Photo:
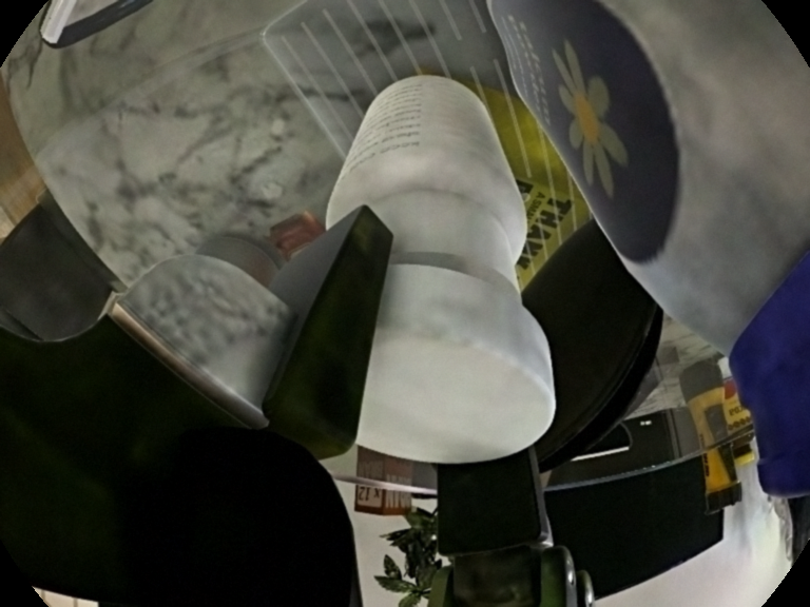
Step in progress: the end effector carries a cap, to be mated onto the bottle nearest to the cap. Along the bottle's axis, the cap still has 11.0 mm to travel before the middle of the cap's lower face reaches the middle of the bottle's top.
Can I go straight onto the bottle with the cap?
Not yet. Swing the cap's rear end 8° right and 10° farther from the camera, pivoting on its leading end. Shift the cap 2 mm farther from the camera. Then guide it straight on.
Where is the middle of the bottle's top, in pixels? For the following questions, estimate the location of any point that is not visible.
[425, 320]
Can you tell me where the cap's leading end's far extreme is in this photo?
[418, 417]
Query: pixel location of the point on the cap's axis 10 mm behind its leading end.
[412, 411]
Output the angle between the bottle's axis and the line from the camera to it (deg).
58°
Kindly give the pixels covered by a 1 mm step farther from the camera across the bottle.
2.6
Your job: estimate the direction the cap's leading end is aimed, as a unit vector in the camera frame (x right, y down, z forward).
[0.20, -0.69, 0.70]
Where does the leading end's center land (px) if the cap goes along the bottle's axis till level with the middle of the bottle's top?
[424, 315]
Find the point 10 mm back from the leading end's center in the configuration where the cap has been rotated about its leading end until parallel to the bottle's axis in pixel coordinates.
[420, 415]
